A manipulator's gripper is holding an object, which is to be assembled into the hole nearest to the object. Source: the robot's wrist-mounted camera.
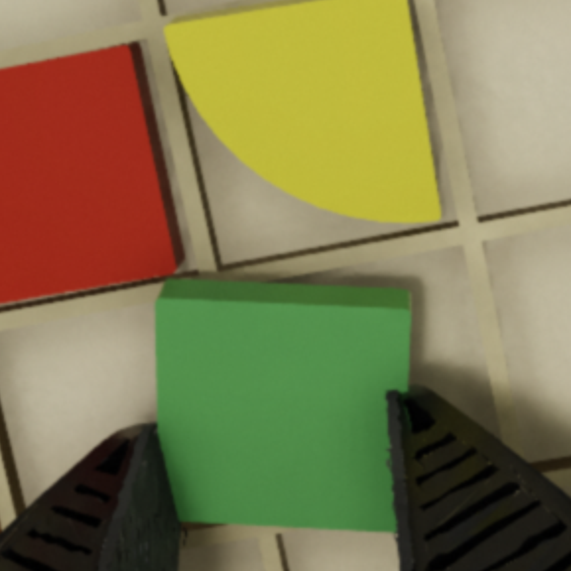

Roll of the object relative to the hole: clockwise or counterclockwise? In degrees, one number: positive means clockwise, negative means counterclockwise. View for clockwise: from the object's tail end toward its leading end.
14

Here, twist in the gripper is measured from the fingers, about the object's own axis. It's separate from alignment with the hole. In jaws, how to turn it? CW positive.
-12°

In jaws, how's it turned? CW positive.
+12°

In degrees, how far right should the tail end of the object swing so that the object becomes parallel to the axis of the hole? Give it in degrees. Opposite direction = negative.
-3

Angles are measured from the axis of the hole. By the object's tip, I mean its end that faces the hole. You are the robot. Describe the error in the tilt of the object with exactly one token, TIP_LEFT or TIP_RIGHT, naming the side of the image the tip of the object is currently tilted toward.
TIP_LEFT

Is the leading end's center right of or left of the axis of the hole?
left

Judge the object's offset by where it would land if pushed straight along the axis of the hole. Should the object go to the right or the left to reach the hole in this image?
The right

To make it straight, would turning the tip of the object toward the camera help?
No

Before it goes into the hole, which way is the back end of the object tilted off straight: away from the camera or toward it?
The back end is tilted 8° away from the camera.
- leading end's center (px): (285, 394)
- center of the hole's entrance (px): (365, 383)
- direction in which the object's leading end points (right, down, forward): [0.06, -0.26, 0.96]
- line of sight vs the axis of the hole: 21°
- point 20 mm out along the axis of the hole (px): (353, 458)
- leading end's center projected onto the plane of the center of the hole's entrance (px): (292, 374)
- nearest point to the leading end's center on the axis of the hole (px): (361, 404)
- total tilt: 9°
